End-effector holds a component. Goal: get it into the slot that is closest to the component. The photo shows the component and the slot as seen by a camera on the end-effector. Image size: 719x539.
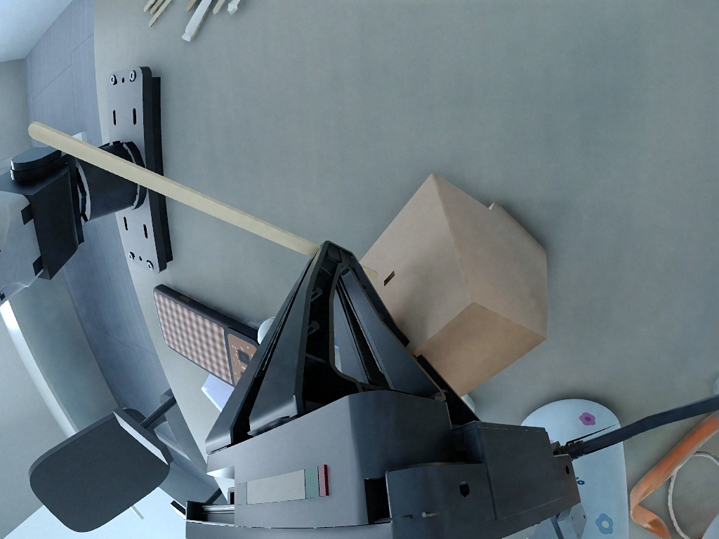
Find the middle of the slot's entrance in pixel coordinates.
(389, 278)
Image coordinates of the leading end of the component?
(376, 277)
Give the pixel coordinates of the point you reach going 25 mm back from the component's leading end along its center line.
(327, 256)
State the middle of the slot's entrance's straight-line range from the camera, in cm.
15.6 cm
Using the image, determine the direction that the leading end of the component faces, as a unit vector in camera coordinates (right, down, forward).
[0.75, 0.33, 0.57]
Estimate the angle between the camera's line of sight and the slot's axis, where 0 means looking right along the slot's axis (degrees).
65
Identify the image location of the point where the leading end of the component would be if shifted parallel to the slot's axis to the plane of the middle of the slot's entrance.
(387, 282)
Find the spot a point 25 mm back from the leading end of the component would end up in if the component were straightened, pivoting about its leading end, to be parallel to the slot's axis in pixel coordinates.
(322, 253)
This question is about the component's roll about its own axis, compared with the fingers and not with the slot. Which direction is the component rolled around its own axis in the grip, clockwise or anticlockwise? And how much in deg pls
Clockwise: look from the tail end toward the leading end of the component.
Hard to tell from this view: somewhere between 25 degrees clockwise and 9 degrees anticlockwise. I'd look again from closer, or from another side.
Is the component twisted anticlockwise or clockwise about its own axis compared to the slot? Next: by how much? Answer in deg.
Can't tell exactly from this view: somewhere between 16 degrees clockwise and 18 degrees anticlockwise. A closer look or another angle would help.
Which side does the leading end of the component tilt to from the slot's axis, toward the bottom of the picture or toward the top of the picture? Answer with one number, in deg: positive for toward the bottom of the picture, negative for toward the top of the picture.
-1
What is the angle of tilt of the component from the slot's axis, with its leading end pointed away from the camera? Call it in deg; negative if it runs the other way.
15
